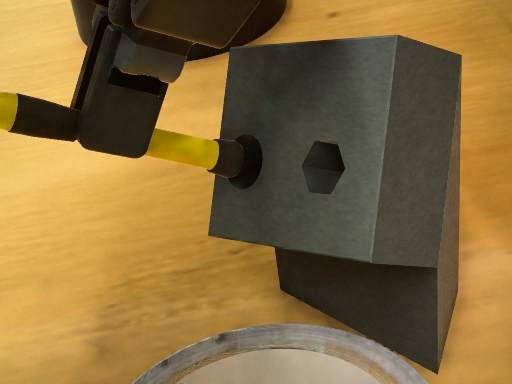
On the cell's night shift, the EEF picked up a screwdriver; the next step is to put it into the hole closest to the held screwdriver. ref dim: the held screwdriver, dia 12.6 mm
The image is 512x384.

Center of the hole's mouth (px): [243, 161]
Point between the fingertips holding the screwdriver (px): [103, 140]
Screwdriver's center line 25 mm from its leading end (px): [167, 145]
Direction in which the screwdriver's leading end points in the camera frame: [0.87, 0.17, 0.47]
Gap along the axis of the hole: 3.0 mm
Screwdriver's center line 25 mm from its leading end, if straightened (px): [176, 151]
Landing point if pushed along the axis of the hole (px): [242, 161]
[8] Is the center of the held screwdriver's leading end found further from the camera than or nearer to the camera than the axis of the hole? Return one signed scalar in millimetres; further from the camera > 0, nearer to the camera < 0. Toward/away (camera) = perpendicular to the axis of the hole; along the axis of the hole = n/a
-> +0.5
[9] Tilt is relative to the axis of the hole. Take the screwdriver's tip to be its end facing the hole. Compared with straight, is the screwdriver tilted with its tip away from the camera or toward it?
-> It's tilted with its tip toward the camera.
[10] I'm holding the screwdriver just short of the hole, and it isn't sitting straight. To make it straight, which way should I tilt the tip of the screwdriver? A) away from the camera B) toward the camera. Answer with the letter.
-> A
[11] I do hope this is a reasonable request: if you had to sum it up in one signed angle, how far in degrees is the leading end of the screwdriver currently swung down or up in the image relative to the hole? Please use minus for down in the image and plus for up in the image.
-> -3°
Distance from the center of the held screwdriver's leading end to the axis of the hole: 0.5 mm
